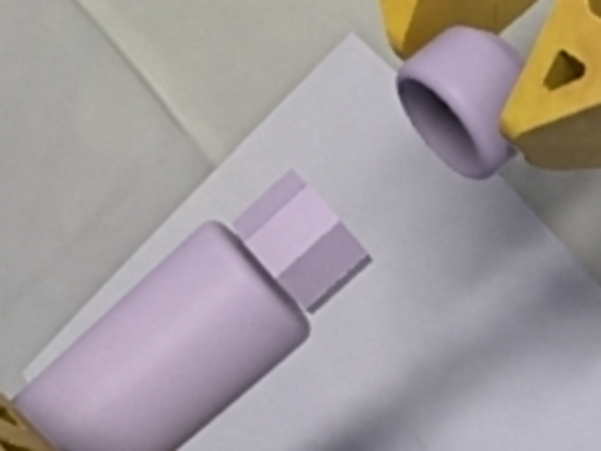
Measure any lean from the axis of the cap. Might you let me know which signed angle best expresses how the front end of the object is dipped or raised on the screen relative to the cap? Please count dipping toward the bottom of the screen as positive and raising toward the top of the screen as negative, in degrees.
-3°

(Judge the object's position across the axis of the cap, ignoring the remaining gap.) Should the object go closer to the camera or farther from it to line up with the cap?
Farther

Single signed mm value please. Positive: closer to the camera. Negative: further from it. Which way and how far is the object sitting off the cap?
9

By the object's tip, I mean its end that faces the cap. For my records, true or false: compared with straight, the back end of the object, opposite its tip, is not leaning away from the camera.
False

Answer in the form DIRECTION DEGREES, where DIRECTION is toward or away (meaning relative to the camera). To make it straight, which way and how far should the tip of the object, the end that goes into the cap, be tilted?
away 10

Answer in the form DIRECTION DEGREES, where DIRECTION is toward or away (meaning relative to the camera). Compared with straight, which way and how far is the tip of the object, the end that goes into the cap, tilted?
toward 10
